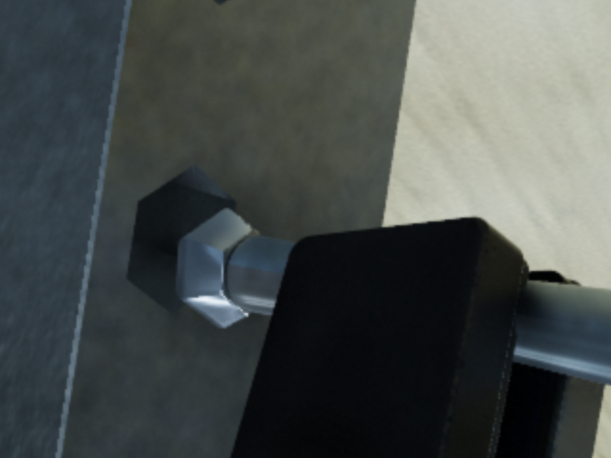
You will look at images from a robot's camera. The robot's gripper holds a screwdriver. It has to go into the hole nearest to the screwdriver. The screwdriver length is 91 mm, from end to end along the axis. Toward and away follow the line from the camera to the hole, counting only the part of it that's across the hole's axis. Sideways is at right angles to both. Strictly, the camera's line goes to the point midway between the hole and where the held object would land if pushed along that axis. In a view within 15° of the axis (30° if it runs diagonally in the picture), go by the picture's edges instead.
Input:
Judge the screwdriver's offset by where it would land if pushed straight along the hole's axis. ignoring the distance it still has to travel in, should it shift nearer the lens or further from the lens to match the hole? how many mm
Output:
further from the lens, 2.3 mm
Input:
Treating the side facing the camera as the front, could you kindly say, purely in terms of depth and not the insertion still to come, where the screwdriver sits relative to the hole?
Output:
In front of it
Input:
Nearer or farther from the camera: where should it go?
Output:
farther
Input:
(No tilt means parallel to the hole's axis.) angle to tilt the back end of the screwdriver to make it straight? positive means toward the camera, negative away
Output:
-8°
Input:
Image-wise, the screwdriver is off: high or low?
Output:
Low
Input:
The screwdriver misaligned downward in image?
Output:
Yes
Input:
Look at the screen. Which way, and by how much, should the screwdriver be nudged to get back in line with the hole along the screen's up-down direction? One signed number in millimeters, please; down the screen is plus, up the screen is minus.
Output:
-1.7 mm
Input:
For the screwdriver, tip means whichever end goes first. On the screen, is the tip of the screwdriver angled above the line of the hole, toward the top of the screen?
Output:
No
